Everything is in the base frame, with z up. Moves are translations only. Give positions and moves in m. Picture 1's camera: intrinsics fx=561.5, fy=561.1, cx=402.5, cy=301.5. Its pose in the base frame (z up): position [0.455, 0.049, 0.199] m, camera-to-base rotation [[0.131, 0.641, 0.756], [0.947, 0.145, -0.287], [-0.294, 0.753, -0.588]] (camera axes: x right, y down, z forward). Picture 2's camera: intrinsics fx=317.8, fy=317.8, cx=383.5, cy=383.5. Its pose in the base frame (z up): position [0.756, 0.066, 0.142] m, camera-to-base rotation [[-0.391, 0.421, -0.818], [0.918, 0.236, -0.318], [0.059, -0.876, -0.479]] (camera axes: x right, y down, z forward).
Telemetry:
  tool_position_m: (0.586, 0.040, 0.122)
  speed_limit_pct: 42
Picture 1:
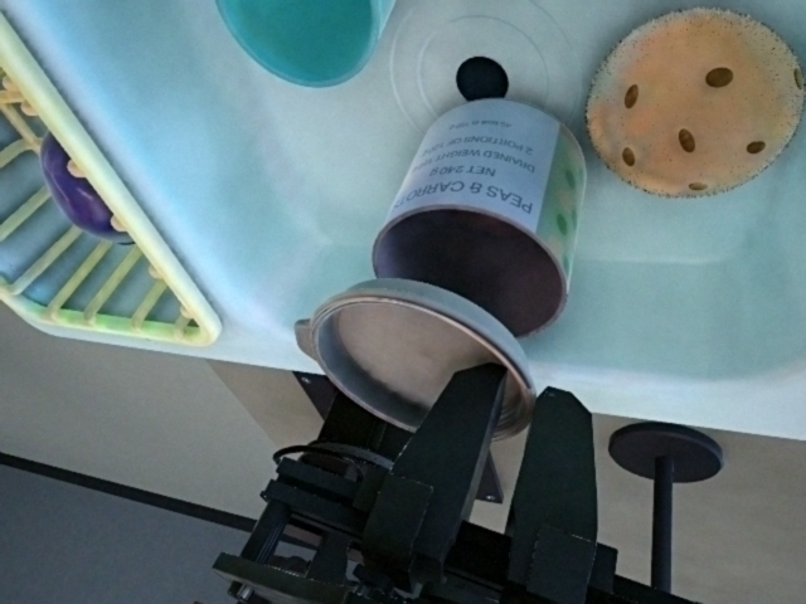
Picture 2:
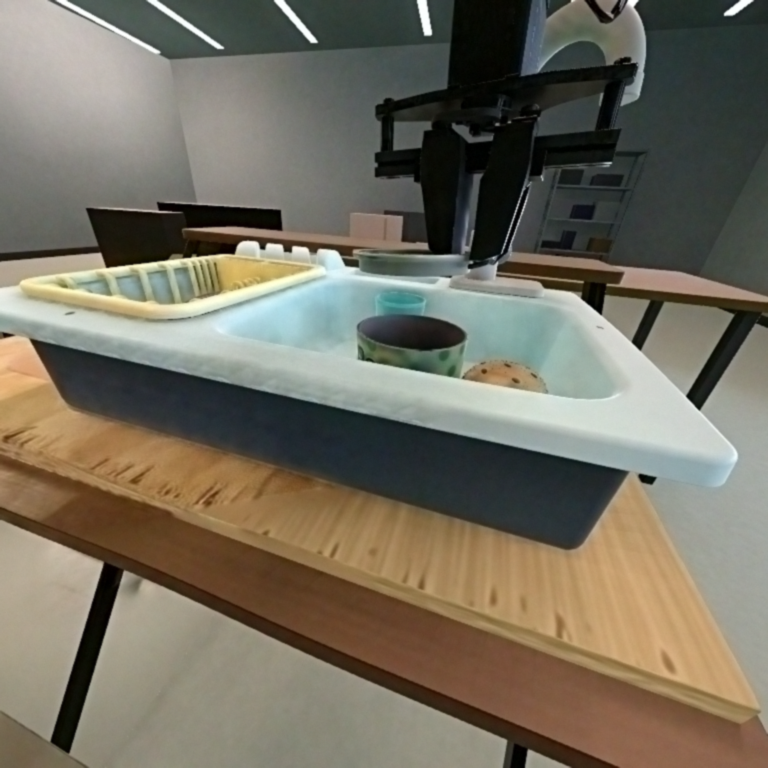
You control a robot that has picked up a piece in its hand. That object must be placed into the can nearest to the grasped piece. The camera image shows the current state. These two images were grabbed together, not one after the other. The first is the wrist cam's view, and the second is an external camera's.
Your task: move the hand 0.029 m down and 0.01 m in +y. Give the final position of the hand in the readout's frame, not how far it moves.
(0.586, 0.050, 0.093)
